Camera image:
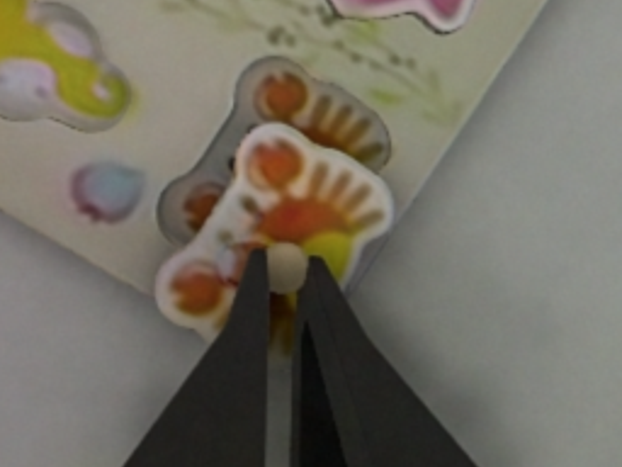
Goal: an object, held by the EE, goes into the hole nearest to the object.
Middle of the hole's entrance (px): [272, 180]
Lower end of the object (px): [274, 246]
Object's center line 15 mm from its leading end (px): [281, 264]
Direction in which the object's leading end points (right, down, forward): [-0.16, -0.13, 0.98]
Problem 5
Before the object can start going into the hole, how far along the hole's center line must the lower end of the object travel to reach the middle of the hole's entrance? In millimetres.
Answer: Unclear when looking along the axis: roughly 3 to 21 mm. A look from the side would settle it.
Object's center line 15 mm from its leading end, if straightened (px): [275, 261]
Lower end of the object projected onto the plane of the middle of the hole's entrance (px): [273, 240]
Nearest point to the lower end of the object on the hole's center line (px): [273, 183]
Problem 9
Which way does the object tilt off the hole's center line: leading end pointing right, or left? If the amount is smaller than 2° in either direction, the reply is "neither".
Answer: Left
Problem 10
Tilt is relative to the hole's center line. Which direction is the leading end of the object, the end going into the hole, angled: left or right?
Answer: left
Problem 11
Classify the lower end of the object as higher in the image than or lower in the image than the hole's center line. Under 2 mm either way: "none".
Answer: Lower
